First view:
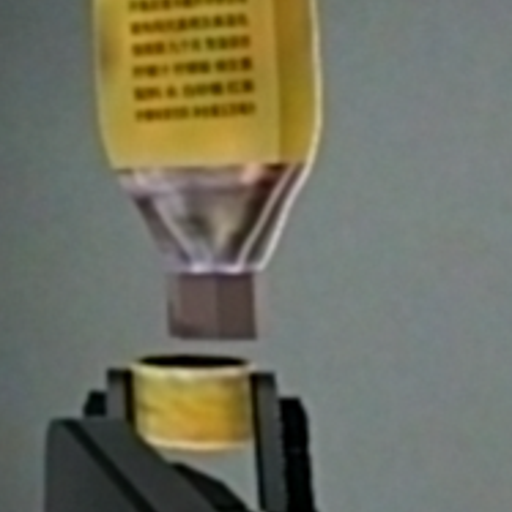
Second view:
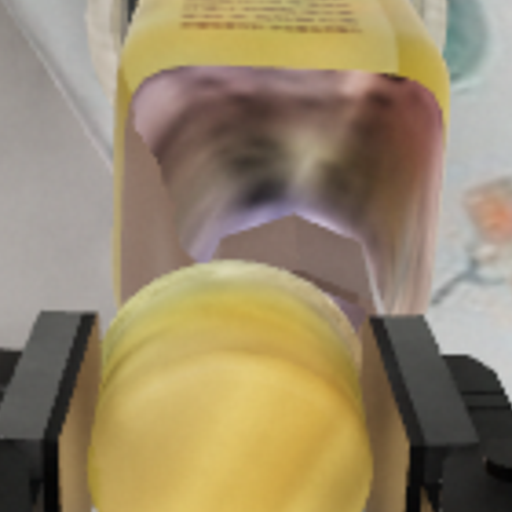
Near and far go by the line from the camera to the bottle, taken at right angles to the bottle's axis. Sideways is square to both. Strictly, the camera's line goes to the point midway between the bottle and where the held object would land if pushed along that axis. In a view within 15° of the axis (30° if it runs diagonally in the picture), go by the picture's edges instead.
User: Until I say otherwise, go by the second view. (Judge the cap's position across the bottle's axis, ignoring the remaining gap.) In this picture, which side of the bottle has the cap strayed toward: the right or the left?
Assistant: It has strayed toward the left.
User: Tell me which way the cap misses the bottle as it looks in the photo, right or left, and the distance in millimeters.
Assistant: Left, 7.7 millimeters
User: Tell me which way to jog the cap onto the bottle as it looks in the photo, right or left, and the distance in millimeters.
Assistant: Right, 7.7 millimeters
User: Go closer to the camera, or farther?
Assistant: Farther.
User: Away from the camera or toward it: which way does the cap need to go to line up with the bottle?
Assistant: away
